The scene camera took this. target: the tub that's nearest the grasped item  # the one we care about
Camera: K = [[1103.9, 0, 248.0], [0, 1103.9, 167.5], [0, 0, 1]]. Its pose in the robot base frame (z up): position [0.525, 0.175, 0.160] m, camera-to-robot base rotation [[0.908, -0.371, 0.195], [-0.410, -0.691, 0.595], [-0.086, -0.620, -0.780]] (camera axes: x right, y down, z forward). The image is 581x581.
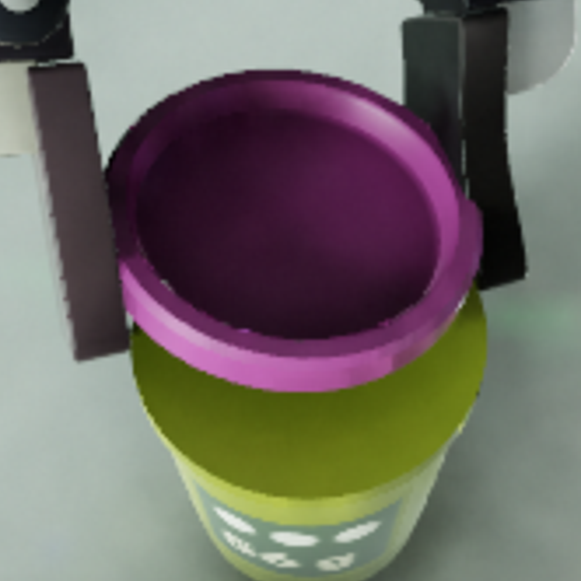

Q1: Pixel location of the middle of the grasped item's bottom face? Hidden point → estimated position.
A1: (286, 228)
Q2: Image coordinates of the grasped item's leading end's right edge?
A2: (470, 229)
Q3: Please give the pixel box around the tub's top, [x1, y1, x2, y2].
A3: [130, 185, 485, 499]
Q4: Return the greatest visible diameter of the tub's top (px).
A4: 356
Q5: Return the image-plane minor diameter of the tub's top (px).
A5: 312
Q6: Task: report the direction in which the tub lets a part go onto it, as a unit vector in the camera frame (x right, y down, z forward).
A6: [0.09, 0.62, 0.78]
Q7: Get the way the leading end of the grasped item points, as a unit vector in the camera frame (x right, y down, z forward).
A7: [-0.08, 0.66, 0.75]
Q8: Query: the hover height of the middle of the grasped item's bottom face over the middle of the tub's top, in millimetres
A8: 5
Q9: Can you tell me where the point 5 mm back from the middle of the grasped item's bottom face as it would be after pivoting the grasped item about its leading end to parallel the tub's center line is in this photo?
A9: (284, 206)
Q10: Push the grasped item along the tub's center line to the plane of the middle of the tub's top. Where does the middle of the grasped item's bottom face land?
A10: (288, 250)
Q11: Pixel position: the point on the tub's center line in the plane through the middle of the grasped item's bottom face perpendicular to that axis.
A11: (304, 305)
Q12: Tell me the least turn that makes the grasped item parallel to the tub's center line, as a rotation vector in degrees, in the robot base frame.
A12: [-1, -10, 0]
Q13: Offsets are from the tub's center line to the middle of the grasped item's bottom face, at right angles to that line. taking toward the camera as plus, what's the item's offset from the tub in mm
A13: -12 mm
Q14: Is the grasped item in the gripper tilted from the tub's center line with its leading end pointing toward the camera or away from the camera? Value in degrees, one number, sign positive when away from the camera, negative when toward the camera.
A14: -2
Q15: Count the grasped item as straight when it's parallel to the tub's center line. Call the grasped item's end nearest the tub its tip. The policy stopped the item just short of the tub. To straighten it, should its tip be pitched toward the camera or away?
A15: Its tip should be pitched away from the camera.
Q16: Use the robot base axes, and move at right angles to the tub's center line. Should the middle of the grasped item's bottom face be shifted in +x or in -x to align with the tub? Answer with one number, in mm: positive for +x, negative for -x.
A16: -3
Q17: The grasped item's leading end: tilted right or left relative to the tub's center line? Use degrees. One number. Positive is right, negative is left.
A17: -9
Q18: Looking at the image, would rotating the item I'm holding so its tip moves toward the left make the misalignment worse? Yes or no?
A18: Yes
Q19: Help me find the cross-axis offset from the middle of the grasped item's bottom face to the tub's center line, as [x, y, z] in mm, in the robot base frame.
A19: [-3.1, -11.9, 0.0]
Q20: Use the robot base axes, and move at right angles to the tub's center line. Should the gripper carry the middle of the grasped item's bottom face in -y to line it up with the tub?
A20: yes
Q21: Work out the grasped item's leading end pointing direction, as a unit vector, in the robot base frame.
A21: [-0.17, 0.02, -0.99]
